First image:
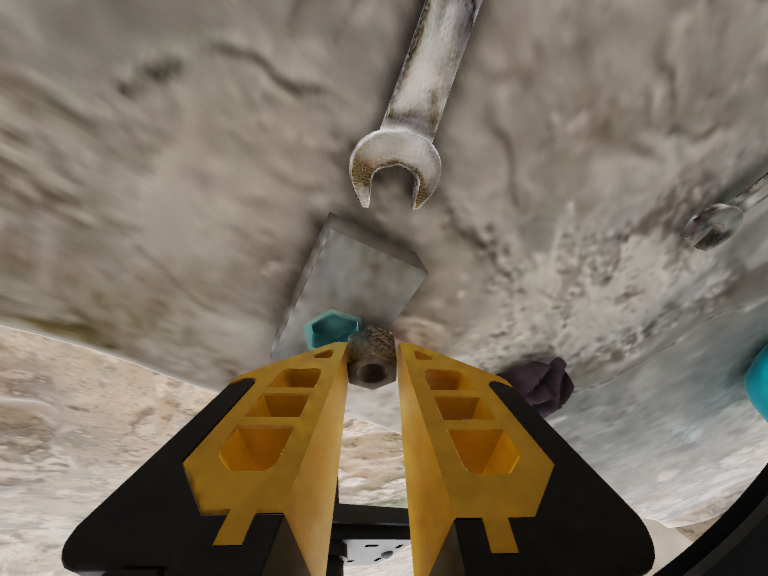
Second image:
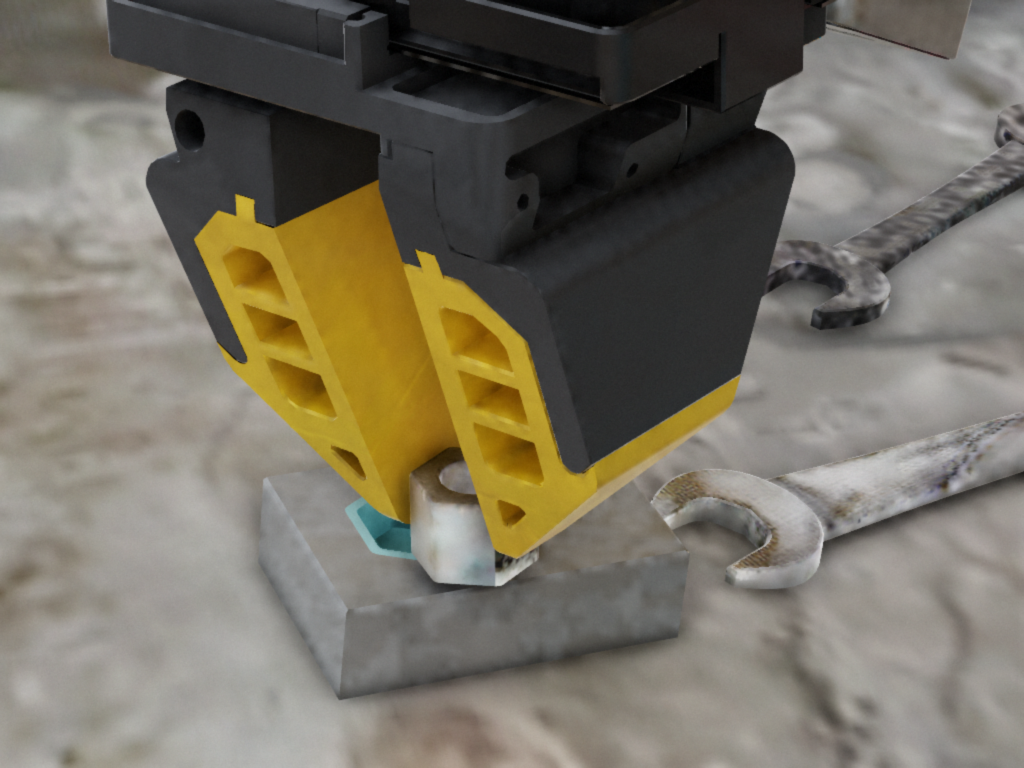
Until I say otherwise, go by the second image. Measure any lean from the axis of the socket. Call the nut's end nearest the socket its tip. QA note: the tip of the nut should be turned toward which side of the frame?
Left

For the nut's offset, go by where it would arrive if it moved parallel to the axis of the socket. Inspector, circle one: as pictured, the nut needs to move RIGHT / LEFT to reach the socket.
Left

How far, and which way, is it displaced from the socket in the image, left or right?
8.6 mm right

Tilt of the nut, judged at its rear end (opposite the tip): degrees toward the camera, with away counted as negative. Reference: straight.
-3°

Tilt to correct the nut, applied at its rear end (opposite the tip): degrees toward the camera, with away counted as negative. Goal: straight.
3°

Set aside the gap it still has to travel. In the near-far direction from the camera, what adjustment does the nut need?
Move it farther from the camera.

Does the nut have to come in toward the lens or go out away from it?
out
